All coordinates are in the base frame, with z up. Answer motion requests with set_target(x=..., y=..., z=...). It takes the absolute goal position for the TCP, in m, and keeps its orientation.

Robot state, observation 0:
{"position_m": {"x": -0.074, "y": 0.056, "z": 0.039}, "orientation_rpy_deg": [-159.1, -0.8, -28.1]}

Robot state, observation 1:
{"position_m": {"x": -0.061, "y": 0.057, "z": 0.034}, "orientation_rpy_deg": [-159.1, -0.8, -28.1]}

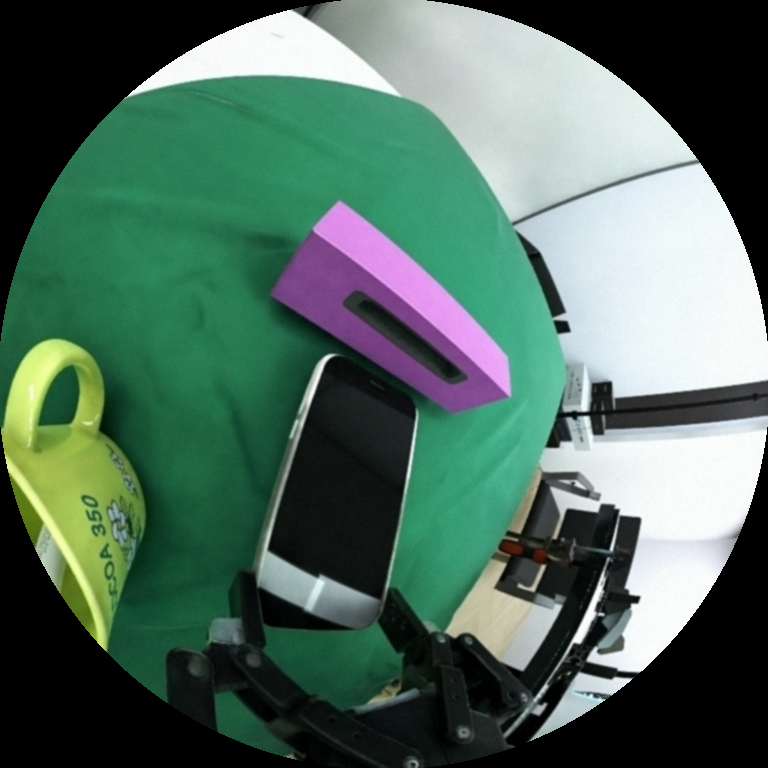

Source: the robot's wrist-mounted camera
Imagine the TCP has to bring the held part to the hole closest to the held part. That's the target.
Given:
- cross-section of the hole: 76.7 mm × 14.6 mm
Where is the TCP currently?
{"x": -0.061, "y": 0.057, "z": 0.034}
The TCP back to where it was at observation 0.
set_target(x=-0.074, y=0.056, z=0.039)
